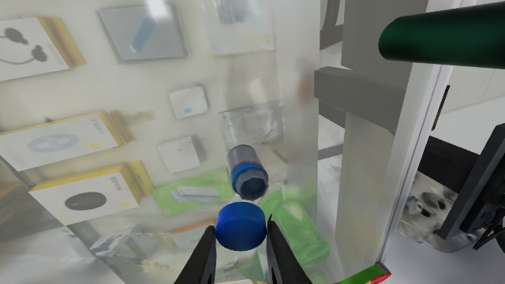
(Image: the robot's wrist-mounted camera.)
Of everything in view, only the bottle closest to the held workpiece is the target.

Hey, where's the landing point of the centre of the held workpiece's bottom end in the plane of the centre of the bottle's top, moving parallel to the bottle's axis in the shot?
(235, 195)

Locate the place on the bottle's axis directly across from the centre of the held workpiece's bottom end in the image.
(261, 211)

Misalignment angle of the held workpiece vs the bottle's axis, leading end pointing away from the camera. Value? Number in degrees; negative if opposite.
+3

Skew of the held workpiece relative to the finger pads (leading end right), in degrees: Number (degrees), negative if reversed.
0

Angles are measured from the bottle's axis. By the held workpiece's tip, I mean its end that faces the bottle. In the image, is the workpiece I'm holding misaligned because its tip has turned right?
Yes

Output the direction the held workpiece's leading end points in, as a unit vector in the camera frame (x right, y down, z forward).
[-0.04, -0.45, 0.89]

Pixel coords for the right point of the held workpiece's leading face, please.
(265, 215)

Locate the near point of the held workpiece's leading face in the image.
(235, 202)

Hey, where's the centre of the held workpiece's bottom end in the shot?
(241, 219)

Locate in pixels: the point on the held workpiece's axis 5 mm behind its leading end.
(241, 227)

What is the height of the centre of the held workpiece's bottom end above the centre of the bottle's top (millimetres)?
18.6 mm

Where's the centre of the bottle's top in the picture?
(253, 188)
